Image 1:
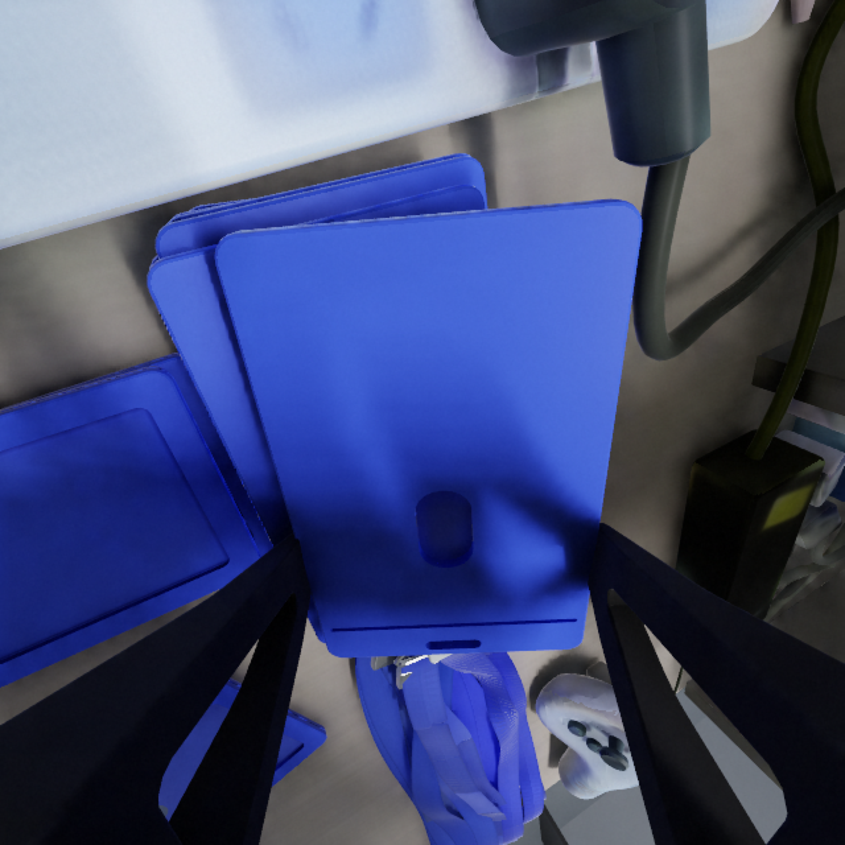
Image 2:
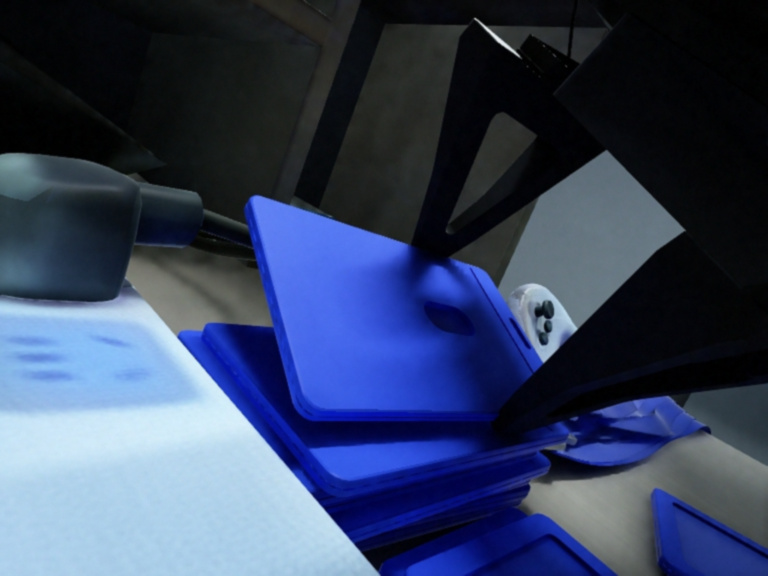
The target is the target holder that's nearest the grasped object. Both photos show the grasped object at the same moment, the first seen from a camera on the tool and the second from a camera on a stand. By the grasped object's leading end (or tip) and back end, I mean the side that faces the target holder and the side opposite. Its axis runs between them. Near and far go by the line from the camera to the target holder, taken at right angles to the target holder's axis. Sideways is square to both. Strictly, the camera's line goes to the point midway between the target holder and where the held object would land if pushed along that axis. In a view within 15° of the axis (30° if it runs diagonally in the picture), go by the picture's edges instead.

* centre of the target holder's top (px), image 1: (390, 452)
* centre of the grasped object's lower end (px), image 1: (441, 483)
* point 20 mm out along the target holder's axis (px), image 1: (424, 494)
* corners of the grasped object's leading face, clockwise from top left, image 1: (216, 232), (637, 195), (578, 635), (332, 645)
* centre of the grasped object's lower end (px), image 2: (420, 323)
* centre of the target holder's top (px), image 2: (407, 382)
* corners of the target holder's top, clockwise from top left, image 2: (198, 319), (436, 338), (576, 432), (338, 485)
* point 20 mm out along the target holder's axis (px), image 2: (432, 325)
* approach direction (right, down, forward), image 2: [-0.37, 0.91, 0.20]
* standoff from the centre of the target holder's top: 18.5 mm
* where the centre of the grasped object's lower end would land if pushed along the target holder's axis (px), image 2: (398, 374)
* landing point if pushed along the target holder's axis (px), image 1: (408, 446)
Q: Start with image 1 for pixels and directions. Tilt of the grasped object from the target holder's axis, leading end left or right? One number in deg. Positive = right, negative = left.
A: 23
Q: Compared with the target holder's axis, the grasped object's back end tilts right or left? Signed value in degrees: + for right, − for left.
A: -23
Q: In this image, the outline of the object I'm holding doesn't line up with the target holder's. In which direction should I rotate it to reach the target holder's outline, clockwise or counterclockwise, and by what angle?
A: Counterclockwise, 6°.
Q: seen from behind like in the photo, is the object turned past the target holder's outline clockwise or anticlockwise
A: clockwise
